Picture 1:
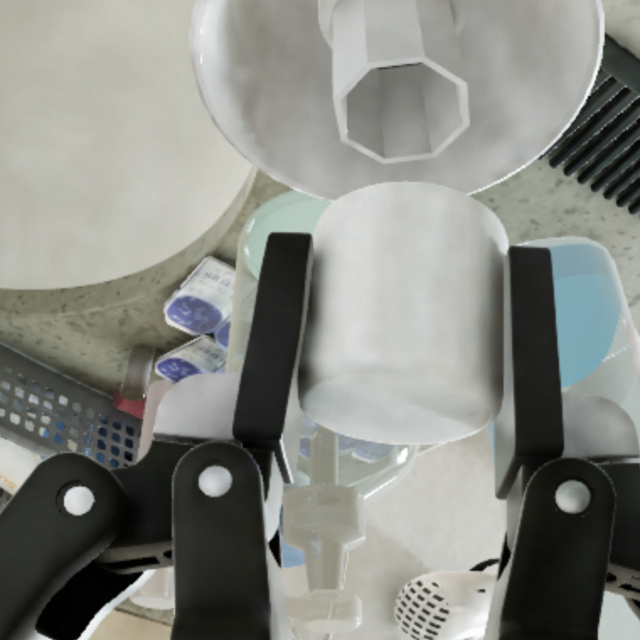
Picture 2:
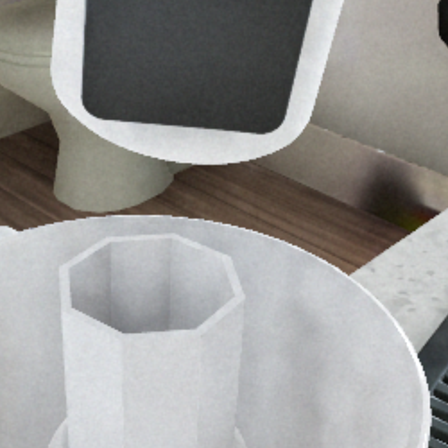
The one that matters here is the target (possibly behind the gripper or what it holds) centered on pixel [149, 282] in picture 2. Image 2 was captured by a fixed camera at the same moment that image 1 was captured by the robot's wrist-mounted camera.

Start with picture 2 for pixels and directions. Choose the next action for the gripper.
Tilt the held cap's rear end 7° to the left and 7° away from the viewer, pivoting on its leading end. Shift the held cap 3.9 mm to the left. Then slide it straight on.
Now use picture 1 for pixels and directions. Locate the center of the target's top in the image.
[402, 112]
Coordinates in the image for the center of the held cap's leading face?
[411, 236]
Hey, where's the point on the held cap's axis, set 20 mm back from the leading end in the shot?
[404, 333]
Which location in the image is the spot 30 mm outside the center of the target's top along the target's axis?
[414, 219]
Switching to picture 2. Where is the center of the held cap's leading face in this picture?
[180, 95]
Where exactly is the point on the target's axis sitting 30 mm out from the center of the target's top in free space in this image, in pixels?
[151, 96]
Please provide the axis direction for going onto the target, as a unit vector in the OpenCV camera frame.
[-0.03, 0.85, 0.52]
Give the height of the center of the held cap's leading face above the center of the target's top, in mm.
30.4
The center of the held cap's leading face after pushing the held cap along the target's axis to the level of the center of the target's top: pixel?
[175, 283]
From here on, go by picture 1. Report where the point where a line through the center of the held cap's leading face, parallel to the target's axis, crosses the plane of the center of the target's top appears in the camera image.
[400, 126]
